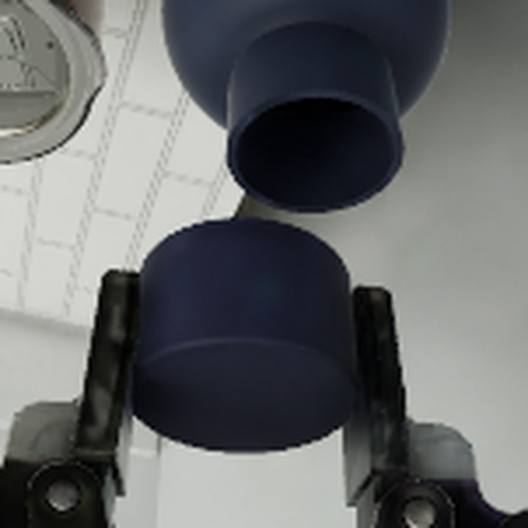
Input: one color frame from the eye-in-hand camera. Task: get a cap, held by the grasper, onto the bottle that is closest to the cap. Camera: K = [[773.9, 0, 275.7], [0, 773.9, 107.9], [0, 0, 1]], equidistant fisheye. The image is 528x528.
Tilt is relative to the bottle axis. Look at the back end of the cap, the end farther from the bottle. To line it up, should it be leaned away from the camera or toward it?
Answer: Away
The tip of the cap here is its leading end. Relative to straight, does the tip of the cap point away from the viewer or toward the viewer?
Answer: away
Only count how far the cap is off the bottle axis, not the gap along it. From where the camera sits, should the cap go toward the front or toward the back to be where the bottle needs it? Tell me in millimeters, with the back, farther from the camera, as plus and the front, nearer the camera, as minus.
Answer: -15.0 mm
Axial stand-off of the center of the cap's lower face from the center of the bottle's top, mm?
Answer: 21.2 mm
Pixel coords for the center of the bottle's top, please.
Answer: (315, 156)
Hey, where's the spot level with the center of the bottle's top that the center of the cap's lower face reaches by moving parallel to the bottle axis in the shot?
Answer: (246, 205)
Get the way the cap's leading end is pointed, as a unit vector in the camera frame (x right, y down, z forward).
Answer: [-0.01, -0.63, 0.78]
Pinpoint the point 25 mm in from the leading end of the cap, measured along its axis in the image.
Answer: (241, 394)
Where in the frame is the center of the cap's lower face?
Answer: (244, 286)
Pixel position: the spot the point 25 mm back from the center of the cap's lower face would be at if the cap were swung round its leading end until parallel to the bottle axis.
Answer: (242, 399)
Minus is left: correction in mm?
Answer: 14.6 mm
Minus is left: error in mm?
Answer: -14.6 mm
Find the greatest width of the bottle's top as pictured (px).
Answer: 180 px
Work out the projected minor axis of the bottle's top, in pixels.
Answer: 123 px
